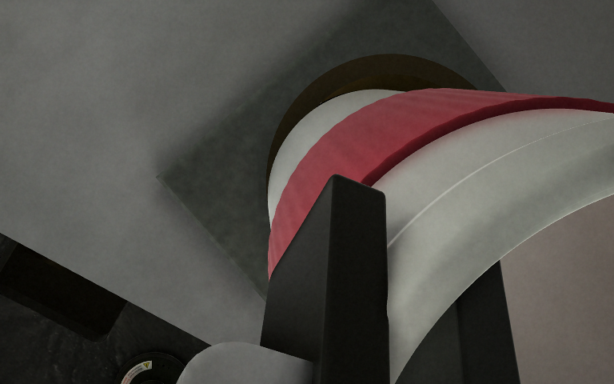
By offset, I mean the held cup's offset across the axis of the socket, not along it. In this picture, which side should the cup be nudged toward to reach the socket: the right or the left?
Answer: It should be nudged toward the right.
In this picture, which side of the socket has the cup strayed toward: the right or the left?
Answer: It has strayed toward the left.
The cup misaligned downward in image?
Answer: Yes
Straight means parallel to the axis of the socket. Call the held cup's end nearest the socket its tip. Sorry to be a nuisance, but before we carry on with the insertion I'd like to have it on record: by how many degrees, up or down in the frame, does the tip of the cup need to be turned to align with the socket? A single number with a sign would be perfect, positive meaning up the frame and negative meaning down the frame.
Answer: -14°
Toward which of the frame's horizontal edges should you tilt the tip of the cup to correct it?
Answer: Toward the bottom edge
